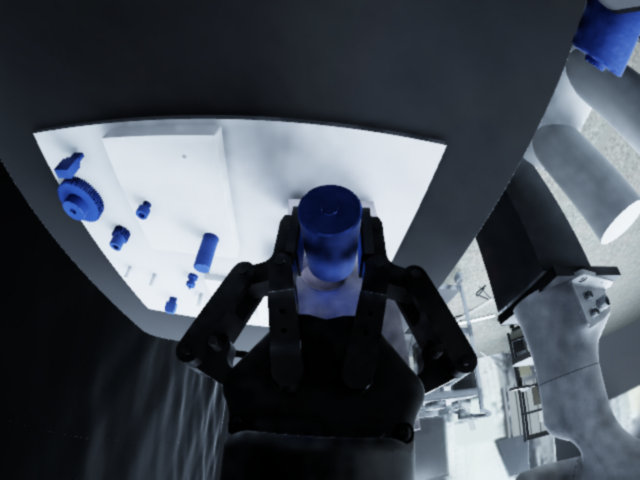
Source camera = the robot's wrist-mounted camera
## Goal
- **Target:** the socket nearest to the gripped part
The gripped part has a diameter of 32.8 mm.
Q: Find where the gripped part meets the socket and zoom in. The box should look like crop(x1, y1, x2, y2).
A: crop(250, 180, 400, 330)
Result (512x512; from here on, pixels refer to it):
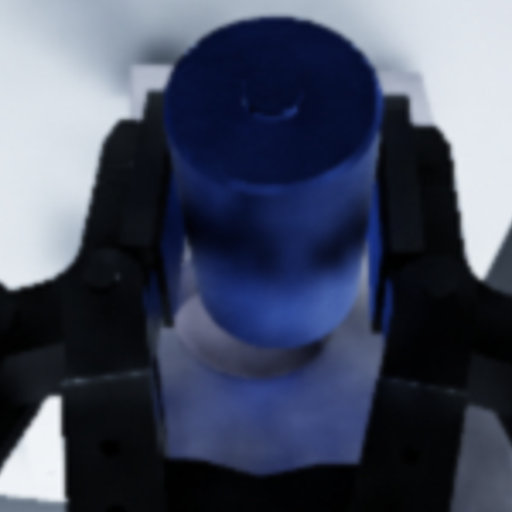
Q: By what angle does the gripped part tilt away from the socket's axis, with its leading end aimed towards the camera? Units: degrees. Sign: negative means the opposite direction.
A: -10
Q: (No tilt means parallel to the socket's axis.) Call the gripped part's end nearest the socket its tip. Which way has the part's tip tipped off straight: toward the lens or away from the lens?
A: Away from the lens, by 10°.
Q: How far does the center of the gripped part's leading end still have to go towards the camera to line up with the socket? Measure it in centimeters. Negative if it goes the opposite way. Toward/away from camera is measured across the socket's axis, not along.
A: +0.47
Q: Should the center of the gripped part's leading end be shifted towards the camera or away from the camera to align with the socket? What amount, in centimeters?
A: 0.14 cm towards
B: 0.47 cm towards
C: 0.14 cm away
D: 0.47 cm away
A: B
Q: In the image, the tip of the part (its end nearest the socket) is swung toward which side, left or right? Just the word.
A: right
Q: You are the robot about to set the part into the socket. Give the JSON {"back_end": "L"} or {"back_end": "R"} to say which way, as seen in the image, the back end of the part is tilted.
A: {"back_end": "L"}
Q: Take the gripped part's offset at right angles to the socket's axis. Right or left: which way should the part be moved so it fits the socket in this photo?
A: left
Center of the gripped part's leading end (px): x=278, y=274
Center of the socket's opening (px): x=253, y=304
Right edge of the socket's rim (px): x=335, y=321
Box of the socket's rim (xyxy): [170, 237, 335, 378]
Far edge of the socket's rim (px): x=268, y=239
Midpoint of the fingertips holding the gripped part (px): x=278, y=151
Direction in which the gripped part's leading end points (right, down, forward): [0.05, 0.50, 0.87]
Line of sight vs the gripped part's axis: 26°
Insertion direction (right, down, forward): [-0.09, 0.62, 0.78]
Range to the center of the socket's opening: 20.0 cm
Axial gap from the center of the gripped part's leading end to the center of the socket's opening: 0.55 cm
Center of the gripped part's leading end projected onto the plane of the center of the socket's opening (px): x=274, y=289
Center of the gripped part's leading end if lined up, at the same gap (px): x=256, y=289
